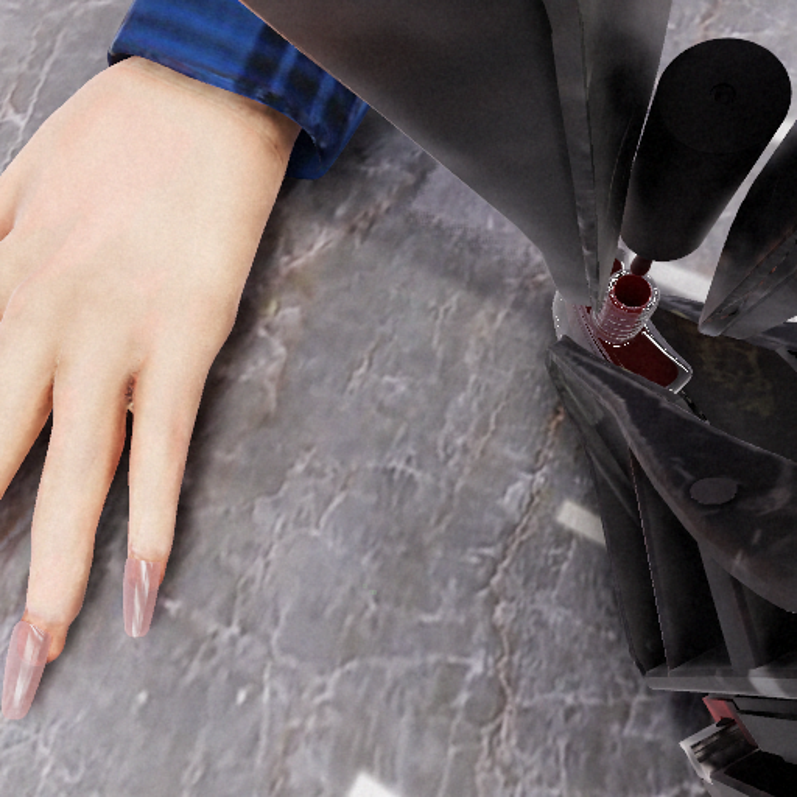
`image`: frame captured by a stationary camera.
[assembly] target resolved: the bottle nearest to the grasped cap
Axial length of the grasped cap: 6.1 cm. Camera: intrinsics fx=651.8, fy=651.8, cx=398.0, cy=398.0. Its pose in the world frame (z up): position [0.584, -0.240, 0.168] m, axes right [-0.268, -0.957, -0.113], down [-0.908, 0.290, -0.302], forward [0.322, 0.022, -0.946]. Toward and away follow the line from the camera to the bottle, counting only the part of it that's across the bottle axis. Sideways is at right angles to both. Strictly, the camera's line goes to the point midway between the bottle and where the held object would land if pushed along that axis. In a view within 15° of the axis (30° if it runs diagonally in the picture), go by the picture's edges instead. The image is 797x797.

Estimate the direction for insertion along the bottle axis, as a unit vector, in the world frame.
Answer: [0.00, 0.00, -1.00]

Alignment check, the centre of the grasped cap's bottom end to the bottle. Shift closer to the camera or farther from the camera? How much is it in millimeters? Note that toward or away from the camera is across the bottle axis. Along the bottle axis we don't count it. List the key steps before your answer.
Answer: Leading end at (638, 269), bottle at (632, 290)
Gap along the axis ≈ 1.0 mm
Pushed straight in, it lands at (637, 271)
Its miss has a component of 19.6 px farther from the camera
Scale that way ≈ 4.32 px/mm
Offset = 19.6 / 4.32 = 4.5 mm
So: Closer, 4.5 mm

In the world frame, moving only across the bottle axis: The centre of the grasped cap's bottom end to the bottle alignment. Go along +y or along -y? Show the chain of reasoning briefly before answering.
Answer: Move right ≈ 0.7 mm, along [-0.70, -0.72, 0.00]
Move farther from the camera ≈ -4.5 mm, along [0.72, -0.70, 0.00]
y: 0.7 × -0.72 + -4.5 × -0.7 = 2.6 mm
So: +y

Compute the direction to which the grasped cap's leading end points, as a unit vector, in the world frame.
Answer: [0.12, -0.12, -0.98]

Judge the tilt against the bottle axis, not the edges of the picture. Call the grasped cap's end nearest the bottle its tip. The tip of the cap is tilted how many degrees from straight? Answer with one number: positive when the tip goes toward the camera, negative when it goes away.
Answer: -10°
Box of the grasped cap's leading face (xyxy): [628, 260, 648, 278]
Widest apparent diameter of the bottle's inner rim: 37 px
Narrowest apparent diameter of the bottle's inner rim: 31 px
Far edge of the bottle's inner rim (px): (639, 276)
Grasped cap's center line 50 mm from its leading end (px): (698, 141)
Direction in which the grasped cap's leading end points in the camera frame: [0.20, 0.15, 0.97]
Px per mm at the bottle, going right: 5.0
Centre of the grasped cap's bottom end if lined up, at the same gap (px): (633, 288)
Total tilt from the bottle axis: 10°
